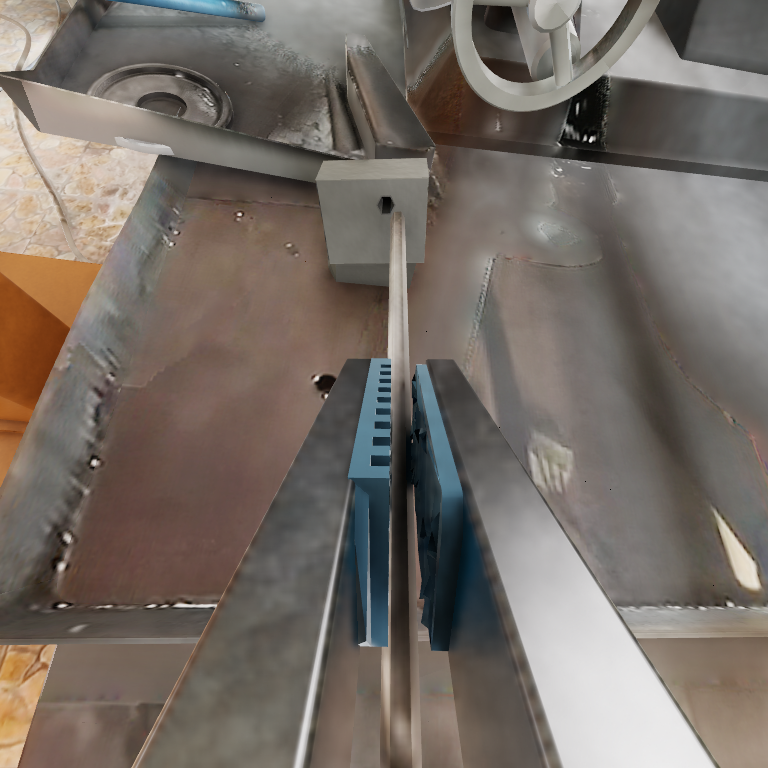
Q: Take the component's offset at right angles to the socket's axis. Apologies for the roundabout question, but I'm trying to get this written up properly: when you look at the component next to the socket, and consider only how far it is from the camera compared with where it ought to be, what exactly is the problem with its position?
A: It's too close to the camera
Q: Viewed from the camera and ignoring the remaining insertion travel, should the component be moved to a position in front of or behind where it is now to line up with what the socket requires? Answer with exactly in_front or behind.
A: behind
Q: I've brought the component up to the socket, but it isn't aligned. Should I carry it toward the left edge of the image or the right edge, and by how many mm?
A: The left edge, 5.0 mm
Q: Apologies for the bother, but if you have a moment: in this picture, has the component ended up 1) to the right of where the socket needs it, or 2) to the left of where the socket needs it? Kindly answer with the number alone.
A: 1
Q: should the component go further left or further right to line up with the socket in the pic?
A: further left
